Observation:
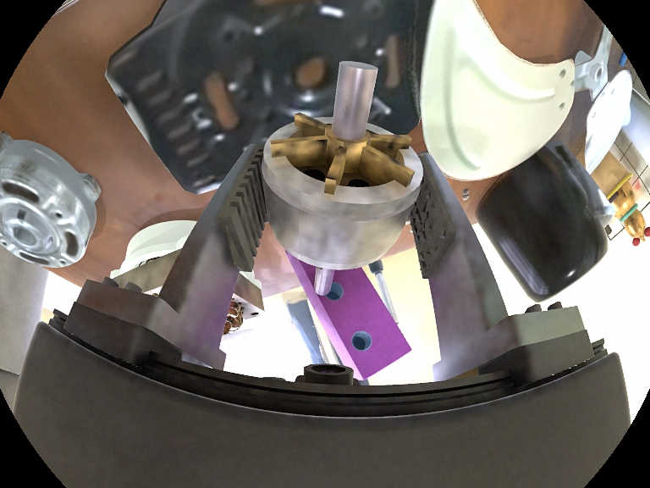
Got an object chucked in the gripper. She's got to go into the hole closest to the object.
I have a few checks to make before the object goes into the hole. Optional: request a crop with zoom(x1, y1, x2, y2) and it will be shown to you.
zoom(270, 220, 370, 320)
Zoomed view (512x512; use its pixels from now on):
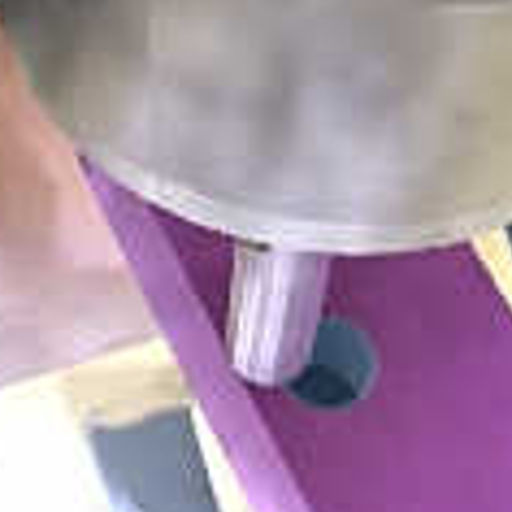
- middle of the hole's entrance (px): [326, 363]
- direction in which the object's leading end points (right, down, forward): [-0.09, 0.60, 0.79]
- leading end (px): [268, 347]
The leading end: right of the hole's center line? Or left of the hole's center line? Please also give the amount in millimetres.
7.3 mm left
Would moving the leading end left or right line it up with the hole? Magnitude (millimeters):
7.3 mm right
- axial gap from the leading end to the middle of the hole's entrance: 9.2 mm
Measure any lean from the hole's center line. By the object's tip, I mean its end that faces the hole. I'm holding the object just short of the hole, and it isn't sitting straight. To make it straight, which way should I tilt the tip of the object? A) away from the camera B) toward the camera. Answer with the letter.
A
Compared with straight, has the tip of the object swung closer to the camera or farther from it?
closer
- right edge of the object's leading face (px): [310, 355]
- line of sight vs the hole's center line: 21°
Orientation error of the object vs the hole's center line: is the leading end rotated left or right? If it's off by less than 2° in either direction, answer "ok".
ok
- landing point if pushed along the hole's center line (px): [264, 373]
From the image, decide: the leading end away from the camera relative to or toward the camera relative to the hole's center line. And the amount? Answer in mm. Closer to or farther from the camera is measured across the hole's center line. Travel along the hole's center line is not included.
3.0 mm toward
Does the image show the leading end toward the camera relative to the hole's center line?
yes
